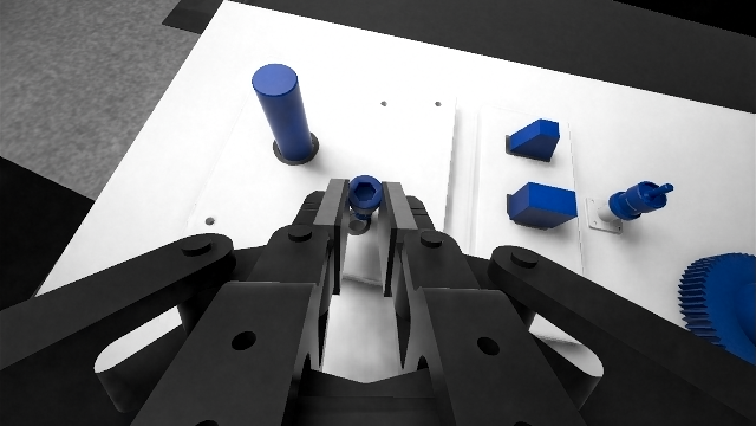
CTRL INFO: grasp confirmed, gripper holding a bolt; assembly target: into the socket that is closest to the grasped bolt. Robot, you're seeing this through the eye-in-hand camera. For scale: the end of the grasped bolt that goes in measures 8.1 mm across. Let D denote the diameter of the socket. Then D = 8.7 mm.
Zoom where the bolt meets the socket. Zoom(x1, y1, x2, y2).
zoom(320, 150, 440, 270)
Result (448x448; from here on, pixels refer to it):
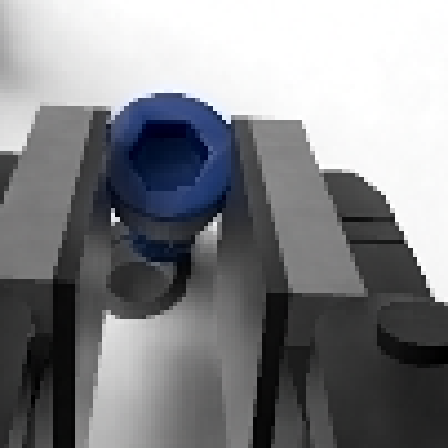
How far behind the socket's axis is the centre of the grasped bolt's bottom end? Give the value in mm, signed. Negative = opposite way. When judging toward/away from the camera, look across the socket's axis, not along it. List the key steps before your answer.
Bottom at (162, 231), socket at (138, 267)
Gap along the axis ≈ 1.9 mm
Pushed straight in, it lands at (162, 237)
Its miss has a component of 32.1 px away from the viewer
Scale that way ≈ 7.81 px/mm
Offset = 32.1 / 7.81 = 4.1 mm
Final answer: 4.1
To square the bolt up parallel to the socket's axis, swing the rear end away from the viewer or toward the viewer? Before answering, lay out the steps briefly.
If it were straight, the bolt would be seen about 22° from end-on
It's seen about 15° from end-on
Its rear end leans 22 - 15 = 7° toward the viewer, so its bottom points away from the viewer
Final answer: Away
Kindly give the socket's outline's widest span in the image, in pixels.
75 px
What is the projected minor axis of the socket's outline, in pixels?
69 px
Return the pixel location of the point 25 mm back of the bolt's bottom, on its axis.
(168, 165)
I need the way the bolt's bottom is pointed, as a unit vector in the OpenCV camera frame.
[-0.07, 0.25, 0.97]
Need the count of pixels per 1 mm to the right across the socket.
8.4
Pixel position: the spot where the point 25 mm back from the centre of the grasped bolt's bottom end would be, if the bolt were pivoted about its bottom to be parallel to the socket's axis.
(172, 135)
